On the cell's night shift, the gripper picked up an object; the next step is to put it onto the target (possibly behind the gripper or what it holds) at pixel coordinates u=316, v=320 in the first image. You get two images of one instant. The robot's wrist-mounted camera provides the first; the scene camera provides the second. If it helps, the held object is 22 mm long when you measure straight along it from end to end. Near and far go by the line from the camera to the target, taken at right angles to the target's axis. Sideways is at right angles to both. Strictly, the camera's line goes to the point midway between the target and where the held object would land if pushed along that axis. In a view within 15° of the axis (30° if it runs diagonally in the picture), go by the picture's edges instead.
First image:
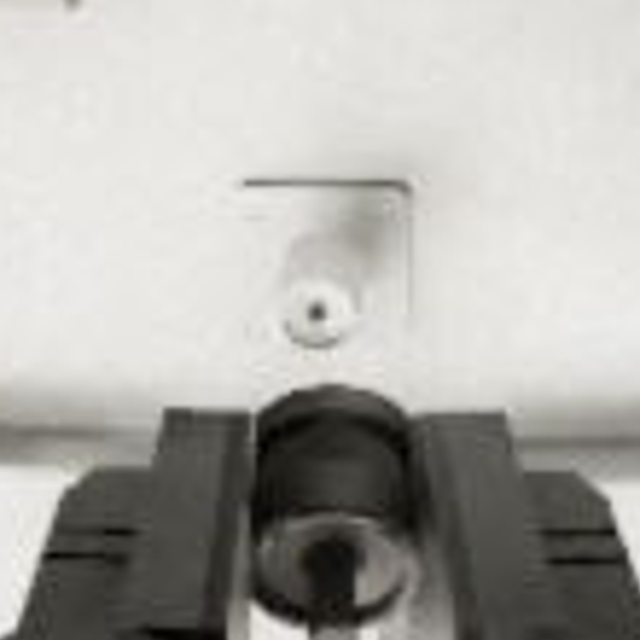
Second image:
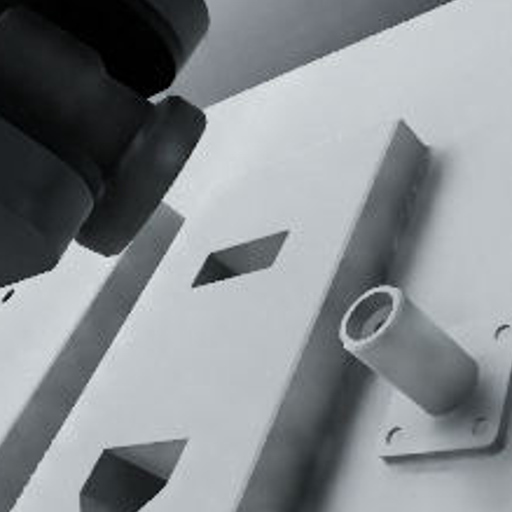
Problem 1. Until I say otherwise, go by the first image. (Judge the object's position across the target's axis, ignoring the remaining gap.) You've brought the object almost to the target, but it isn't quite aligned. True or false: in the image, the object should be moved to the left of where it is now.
True
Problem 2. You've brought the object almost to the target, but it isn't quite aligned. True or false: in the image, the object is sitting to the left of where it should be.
False
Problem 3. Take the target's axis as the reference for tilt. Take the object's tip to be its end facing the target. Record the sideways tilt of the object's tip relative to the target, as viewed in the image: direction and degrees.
Left, 3°
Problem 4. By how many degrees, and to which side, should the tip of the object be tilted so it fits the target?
3° to the right
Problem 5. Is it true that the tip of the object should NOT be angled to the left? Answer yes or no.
yes
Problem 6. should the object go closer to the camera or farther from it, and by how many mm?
closer to the camera, 2.6 mm
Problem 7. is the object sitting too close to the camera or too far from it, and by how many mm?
too far from the camera, 2.6 mm
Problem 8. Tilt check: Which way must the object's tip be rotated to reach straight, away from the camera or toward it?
The tip must be rotated 16° away from the camera.
